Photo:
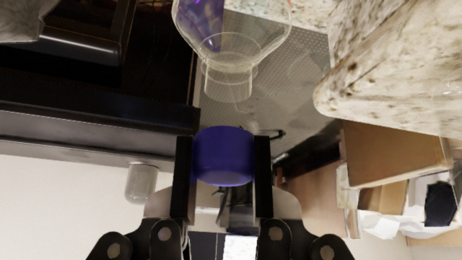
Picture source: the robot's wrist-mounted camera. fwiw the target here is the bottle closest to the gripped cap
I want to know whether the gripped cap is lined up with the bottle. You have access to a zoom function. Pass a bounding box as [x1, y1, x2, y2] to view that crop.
[140, 50, 300, 210]
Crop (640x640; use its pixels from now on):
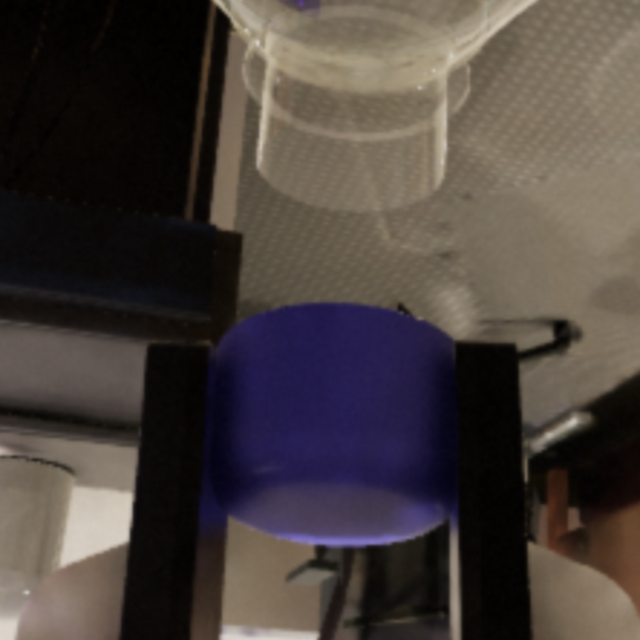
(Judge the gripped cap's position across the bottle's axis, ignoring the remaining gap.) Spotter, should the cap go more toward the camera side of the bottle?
No
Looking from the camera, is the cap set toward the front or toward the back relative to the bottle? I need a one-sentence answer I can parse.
It is set toward the front.
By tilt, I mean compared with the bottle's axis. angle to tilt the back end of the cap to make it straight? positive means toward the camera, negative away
-7.0°
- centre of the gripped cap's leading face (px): (341,361)
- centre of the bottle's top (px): (350,169)
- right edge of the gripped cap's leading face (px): (466,368)
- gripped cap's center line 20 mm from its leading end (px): (333,514)
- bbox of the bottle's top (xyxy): [257, 119, 444, 212]
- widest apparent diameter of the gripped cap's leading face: 250 px
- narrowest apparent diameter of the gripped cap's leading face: 112 px
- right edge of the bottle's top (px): (445,175)
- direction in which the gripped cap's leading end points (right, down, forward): [0.04, -0.88, 0.48]
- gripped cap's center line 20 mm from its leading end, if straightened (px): (332,520)
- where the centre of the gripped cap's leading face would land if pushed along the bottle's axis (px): (353,162)
